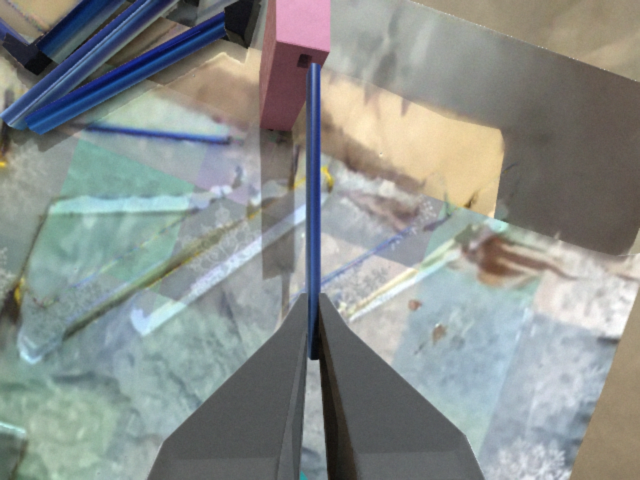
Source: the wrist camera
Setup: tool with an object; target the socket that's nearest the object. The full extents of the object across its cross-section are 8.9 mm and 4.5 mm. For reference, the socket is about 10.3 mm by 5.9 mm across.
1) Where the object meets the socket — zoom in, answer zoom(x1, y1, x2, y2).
zoom(240, 10, 370, 140)
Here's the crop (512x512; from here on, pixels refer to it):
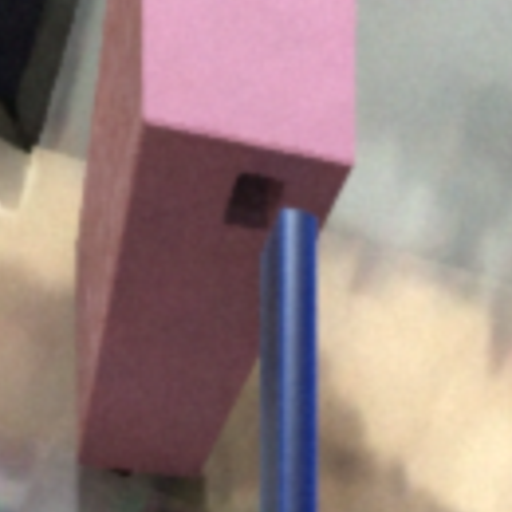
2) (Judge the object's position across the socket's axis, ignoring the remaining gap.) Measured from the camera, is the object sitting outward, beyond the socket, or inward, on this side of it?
Inward
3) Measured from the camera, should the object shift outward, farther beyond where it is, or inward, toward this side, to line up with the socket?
Outward
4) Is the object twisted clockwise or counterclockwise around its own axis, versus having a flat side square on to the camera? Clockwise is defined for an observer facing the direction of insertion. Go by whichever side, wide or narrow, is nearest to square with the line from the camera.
Clockwise
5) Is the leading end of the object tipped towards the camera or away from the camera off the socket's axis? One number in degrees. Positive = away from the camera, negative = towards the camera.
+6.0
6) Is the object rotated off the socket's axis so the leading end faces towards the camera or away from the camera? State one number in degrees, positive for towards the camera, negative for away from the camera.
-6.0
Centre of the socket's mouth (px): (253, 202)
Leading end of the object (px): (288, 235)
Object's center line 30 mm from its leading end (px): (288, 483)
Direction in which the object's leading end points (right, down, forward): [0.00, -1.00, 0.08]
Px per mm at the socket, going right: 8.3
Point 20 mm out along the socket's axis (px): (253, 369)
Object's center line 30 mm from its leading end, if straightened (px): (288, 494)
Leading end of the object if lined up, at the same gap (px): (253, 259)
